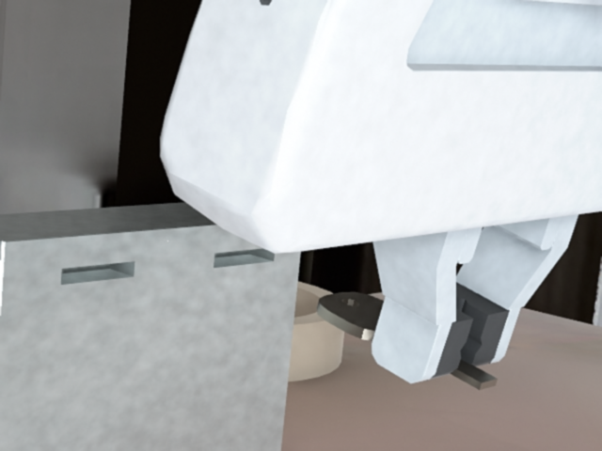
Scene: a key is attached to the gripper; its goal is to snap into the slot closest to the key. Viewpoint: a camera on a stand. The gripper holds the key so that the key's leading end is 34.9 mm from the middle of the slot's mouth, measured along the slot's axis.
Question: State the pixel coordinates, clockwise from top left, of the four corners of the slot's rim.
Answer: [214, 253], [275, 247], [273, 261], [213, 268]
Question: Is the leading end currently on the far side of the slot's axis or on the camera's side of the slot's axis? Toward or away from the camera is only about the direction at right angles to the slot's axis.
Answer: Far side
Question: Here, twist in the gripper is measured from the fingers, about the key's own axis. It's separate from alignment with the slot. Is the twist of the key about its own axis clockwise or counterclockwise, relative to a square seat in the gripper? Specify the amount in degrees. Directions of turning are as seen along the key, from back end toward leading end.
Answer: 0 degrees
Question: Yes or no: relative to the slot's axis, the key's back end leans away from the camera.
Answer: Yes
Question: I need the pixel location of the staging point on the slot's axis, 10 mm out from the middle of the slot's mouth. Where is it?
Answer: [269, 264]
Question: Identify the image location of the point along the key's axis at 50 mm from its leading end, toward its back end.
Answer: [476, 377]
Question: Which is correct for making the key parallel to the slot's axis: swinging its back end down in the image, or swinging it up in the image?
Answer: Up
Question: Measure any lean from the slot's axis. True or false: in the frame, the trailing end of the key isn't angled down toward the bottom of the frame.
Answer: False
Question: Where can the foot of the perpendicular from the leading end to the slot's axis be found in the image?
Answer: [333, 283]
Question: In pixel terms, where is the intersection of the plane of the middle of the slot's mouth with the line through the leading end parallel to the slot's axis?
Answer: [245, 271]
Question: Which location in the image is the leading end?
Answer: [333, 298]
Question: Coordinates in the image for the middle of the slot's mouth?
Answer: [244, 257]
